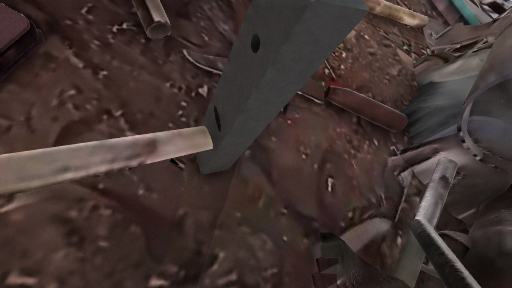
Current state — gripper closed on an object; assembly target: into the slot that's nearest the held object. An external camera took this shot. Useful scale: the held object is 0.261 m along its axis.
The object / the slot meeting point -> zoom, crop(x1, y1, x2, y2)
crop(120, 70, 260, 210)
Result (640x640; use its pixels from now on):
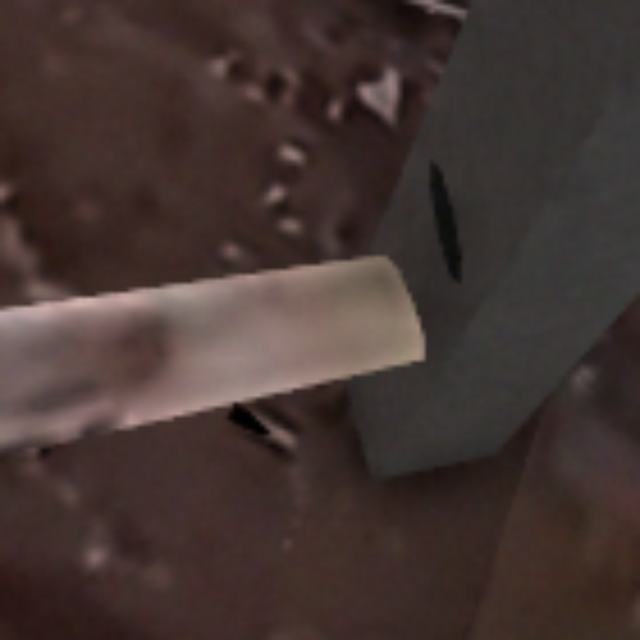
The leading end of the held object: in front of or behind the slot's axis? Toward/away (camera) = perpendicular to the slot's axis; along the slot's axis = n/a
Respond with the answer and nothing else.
in front
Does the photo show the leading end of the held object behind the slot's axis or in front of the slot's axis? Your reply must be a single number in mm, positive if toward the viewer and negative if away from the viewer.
5.5
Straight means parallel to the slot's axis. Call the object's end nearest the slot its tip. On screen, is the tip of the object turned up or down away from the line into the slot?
up
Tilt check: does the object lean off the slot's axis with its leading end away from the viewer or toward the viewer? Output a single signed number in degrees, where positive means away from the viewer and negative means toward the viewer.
17
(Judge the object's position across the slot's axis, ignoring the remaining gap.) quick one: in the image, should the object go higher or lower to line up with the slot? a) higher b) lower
a
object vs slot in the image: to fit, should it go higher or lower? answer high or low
high
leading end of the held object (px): (403, 306)
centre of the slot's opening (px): (445, 222)
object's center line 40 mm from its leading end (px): (63, 369)
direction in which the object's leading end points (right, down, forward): [0.68, -0.17, 0.71]
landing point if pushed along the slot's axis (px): (470, 297)
